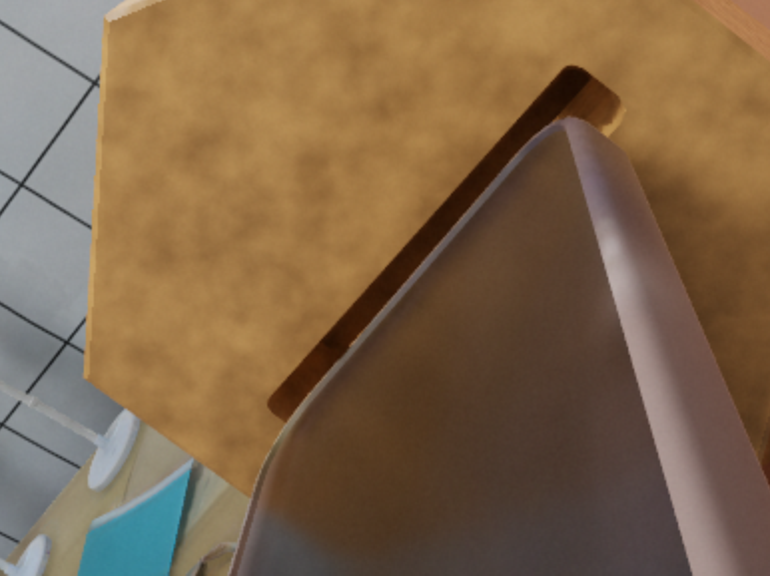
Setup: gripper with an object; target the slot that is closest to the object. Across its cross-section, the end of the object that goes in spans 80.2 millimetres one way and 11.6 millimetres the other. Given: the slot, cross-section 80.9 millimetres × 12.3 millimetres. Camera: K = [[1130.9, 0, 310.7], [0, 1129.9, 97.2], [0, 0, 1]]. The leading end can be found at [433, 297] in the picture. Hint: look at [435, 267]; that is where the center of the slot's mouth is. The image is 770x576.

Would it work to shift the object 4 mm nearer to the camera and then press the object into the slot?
No. Tilt the object's tail end 2° further from the camera, pivoting on its leading end. Then make that move, and push it straight in.
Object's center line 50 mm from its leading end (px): [422, 483]
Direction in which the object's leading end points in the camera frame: [0.13, -0.27, 0.95]
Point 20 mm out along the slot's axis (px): [429, 328]
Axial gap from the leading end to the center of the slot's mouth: 3 mm
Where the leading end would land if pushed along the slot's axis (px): [434, 288]
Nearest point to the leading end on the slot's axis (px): [434, 276]
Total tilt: 2°
